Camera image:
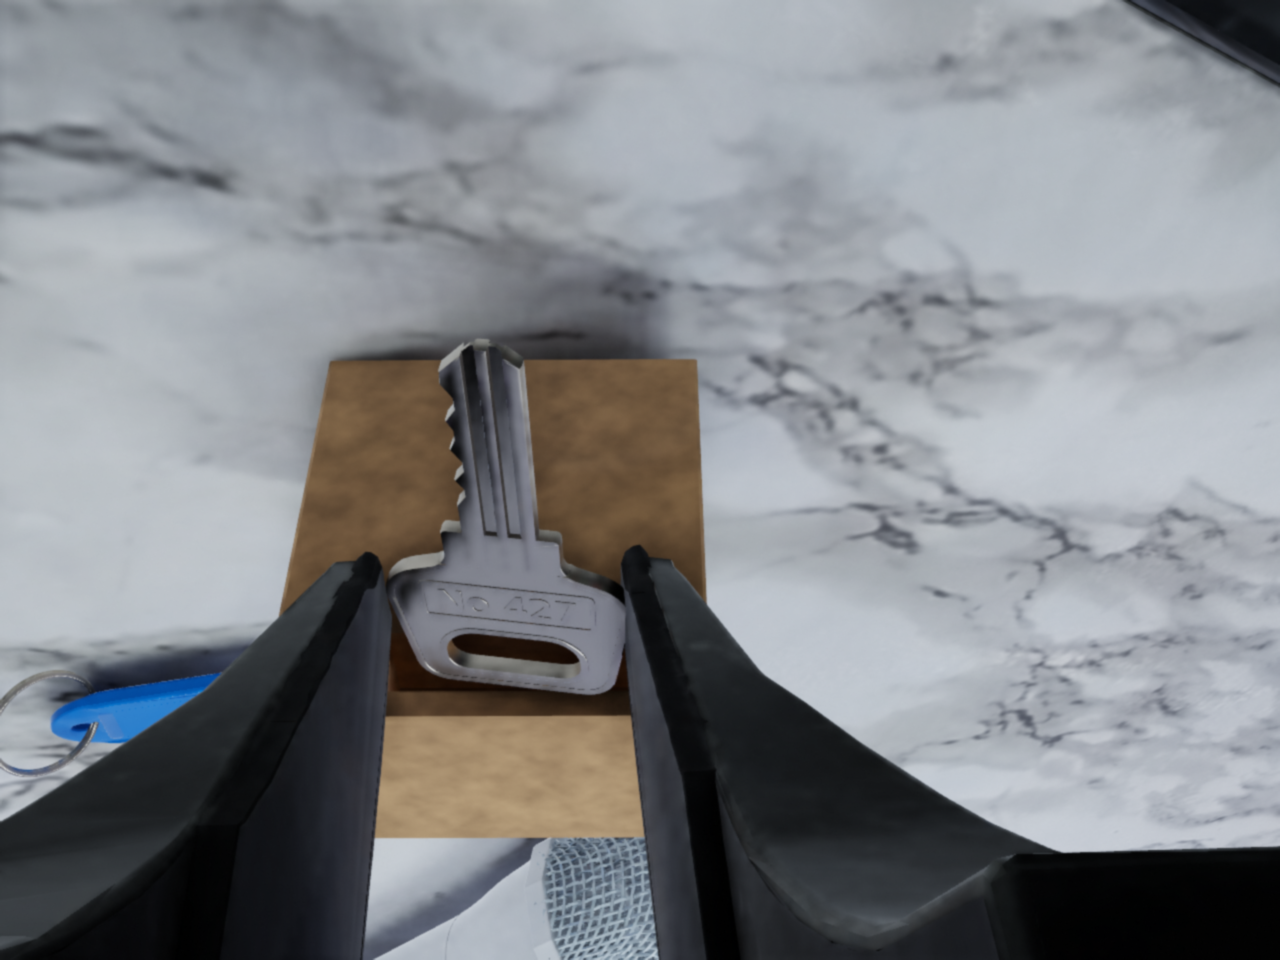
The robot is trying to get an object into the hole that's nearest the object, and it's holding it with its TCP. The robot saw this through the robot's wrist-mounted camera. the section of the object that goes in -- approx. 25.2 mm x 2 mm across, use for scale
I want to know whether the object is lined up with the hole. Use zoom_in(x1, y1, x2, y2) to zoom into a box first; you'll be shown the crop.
zoom_in(260, 290, 810, 840)
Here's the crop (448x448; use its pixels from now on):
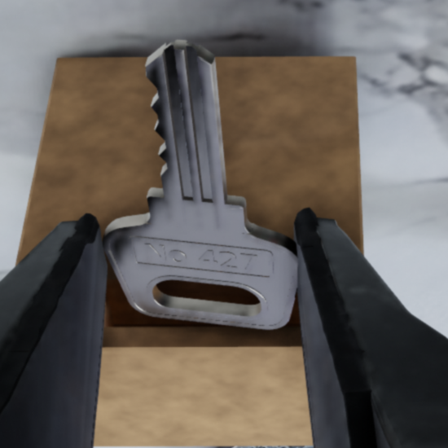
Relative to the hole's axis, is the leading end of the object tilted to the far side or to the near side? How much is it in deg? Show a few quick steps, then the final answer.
Leading end at (211, 318)
50 mm back along its center line: (178, 53)
If it were straight, that would be at (177, 62)
The difference has a component of 8.2 px to the far side
At about 6.69 px/mm, that's 8.2 / 6.69 = 1.2 mm
Its tail end leans asin(1.2 / 50) = 1° that way, so its leading end points to the near side
=> near side, 1°
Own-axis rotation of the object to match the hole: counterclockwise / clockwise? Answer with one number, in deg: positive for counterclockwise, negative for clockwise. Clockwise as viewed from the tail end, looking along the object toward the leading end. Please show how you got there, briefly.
Across its leading end, its midline runs from (137, 310) to (285, 326)
Matched to the hole, that would run from (135, 318) to (286, 318)
So it's rolled about 8° clockwise
=> 8
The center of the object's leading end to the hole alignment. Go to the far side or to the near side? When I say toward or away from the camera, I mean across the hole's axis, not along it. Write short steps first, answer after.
Leading end at (211, 318), hole at (206, 302)
Gap along the axis ≈ 1.9 mm
Pushed straight in, it lands at (212, 325)
Its miss has a component of 24.0 px to the near side
Scale that way ≈ 6.03 px/mm
Offset = 24.0 / 6.03 = 4.0 mm
=> far side
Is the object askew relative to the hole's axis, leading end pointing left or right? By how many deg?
0°
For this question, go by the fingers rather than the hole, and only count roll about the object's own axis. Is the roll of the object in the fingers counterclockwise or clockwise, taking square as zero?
clockwise
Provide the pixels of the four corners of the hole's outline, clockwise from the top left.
(99, 279), (315, 278), (316, 326), (92, 327)
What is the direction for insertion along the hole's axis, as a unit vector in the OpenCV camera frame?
[0.00, 0.65, 0.76]
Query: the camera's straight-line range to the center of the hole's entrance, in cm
16.3 cm
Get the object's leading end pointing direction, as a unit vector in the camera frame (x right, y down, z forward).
[0.00, 0.67, 0.75]
